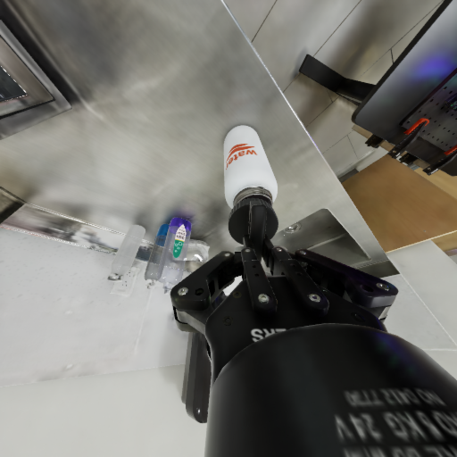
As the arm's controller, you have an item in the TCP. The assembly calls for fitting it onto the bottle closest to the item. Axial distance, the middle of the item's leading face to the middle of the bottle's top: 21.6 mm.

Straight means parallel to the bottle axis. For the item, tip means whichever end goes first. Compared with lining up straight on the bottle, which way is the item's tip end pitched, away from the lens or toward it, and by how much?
Away from the lens, 21°

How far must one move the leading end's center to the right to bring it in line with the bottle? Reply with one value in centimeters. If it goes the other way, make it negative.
0.6

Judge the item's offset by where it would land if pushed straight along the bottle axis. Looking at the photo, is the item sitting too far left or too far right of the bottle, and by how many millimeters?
Too far left, 6 mm

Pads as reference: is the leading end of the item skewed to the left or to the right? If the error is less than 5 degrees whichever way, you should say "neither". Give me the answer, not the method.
neither
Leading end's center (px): (251, 219)
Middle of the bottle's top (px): (253, 209)
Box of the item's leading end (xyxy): [228, 197, 275, 238]
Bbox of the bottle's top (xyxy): [234, 193, 272, 221]
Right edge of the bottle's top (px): (273, 205)
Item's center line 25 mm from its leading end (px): (253, 228)
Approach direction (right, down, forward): [-0.03, -0.79, 0.61]
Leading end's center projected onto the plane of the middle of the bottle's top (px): (249, 209)
